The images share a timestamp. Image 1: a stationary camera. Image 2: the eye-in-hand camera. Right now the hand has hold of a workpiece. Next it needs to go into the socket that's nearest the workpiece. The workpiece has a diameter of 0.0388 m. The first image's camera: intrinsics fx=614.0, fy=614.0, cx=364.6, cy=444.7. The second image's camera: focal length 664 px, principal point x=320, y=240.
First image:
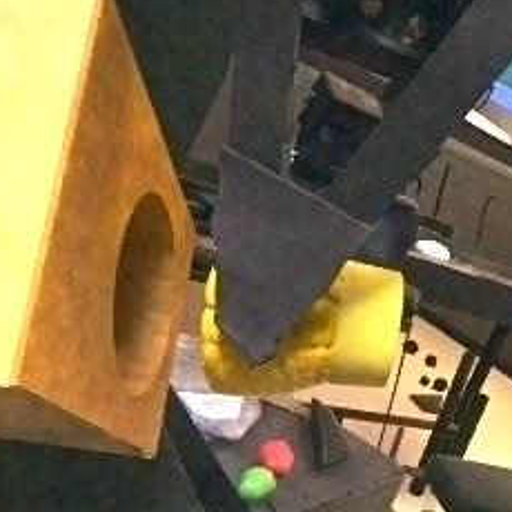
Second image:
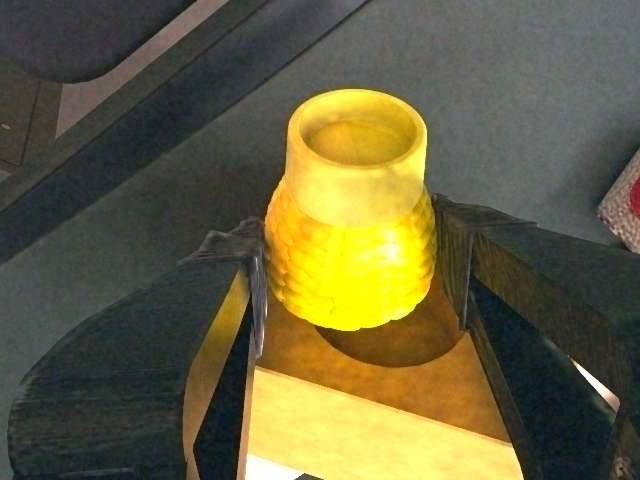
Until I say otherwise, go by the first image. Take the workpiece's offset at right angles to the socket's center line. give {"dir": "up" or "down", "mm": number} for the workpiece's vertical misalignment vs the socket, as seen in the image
{"dir": "up", "mm": 0.6}

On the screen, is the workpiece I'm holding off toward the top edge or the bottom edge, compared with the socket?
top

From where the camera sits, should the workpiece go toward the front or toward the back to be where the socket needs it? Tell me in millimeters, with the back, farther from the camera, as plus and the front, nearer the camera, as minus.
-10.5 mm
